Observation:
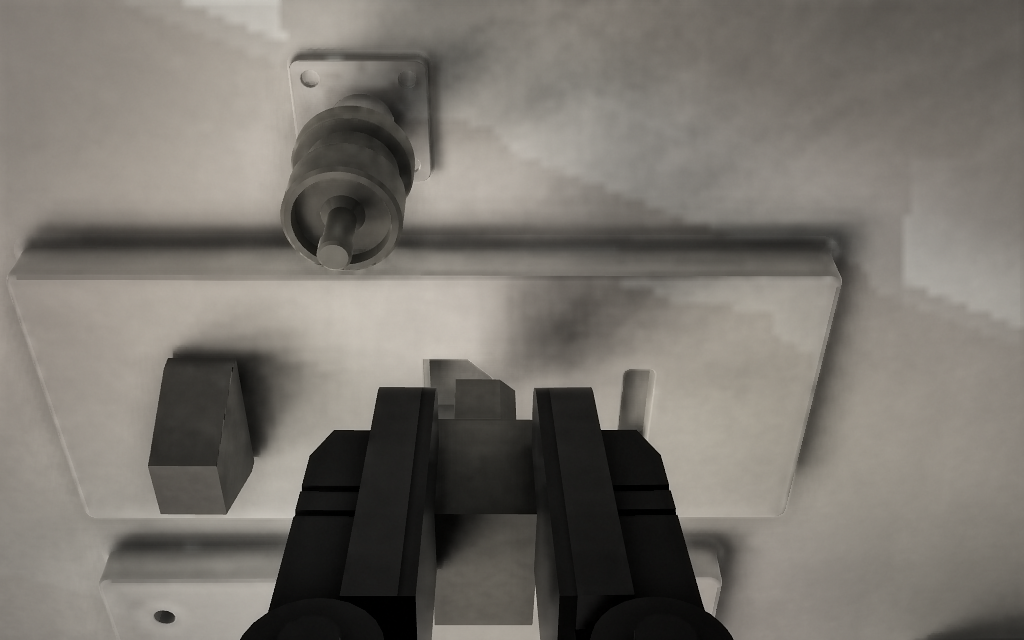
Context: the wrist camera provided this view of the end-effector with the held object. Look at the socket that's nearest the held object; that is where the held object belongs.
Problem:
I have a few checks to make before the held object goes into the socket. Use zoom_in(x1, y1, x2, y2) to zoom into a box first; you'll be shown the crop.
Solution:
zoom_in(350, 220, 770, 640)
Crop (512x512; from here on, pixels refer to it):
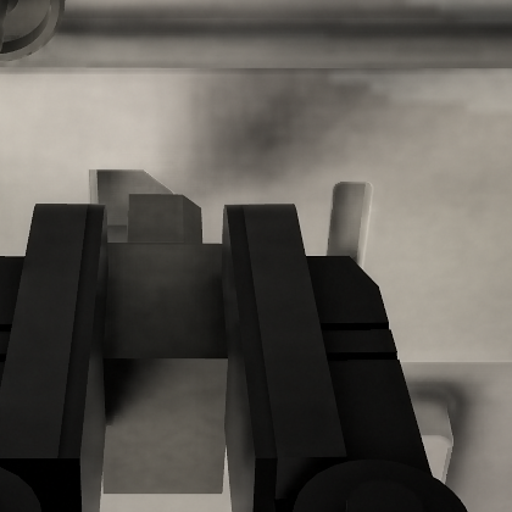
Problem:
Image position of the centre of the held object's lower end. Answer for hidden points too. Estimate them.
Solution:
(163,248)
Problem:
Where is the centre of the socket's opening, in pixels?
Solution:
(132,228)
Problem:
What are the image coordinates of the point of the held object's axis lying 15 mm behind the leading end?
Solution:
(164,347)
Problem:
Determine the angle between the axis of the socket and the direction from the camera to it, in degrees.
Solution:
42
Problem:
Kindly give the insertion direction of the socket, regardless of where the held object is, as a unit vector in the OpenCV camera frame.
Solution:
[-0.01, -0.61, 0.79]
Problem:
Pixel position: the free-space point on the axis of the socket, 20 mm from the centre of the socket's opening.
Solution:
(127,347)
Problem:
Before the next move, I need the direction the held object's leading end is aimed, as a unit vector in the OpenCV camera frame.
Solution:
[-0.02, -0.62, 0.79]
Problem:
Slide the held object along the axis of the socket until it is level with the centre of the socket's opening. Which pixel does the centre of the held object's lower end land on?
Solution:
(164,184)
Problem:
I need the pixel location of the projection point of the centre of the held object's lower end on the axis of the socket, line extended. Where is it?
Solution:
(130,292)
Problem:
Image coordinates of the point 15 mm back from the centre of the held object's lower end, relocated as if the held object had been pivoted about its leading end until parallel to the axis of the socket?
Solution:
(162,346)
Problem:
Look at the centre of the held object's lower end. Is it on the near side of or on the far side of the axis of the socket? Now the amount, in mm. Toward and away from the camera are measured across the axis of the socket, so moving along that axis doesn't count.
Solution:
7.2 mm to the near side
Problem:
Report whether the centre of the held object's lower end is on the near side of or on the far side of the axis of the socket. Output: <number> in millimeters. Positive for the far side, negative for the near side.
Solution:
-7.2
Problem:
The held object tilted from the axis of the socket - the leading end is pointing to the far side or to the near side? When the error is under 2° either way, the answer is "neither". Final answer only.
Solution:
neither
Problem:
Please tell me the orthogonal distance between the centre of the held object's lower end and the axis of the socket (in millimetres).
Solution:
8.1
